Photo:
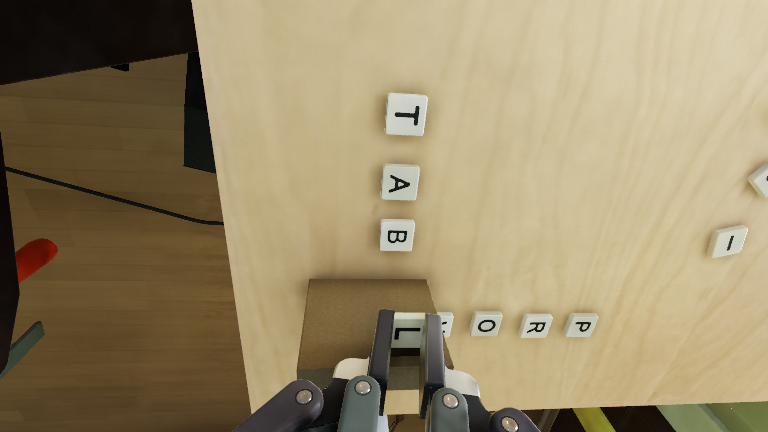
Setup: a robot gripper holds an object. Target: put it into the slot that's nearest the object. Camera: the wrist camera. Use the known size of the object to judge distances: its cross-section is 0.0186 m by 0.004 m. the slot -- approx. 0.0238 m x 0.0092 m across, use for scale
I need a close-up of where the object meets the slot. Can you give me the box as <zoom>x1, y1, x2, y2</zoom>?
<zoom>340, 290, 460, 410</zoom>
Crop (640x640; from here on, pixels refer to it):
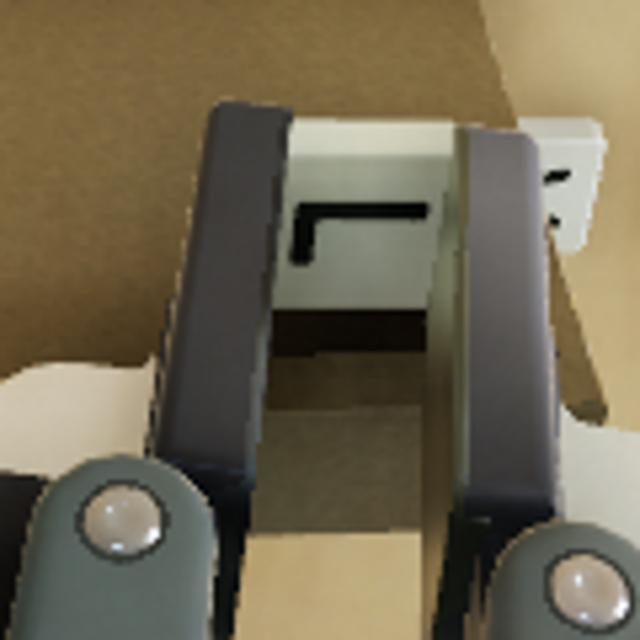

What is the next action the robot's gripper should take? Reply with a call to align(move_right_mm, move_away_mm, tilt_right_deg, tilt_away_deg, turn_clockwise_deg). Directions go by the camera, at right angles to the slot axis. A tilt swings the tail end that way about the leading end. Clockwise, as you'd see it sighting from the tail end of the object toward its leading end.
align(-1.8, -0.1, 0, 2, -2)

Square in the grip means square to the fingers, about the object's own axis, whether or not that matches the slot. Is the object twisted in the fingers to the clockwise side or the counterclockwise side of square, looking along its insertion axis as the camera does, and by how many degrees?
the counterclockwise side, 9 degrees

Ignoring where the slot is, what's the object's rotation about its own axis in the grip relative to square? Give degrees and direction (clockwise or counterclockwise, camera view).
9° counterclockwise

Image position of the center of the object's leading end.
x=344, y=293

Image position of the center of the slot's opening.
x=321, y=312

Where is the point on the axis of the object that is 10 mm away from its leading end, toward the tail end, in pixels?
x=356, y=211

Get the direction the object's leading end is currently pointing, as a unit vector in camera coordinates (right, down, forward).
[-0.07, 0.87, 0.48]

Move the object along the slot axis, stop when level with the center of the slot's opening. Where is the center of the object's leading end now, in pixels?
x=341, y=315
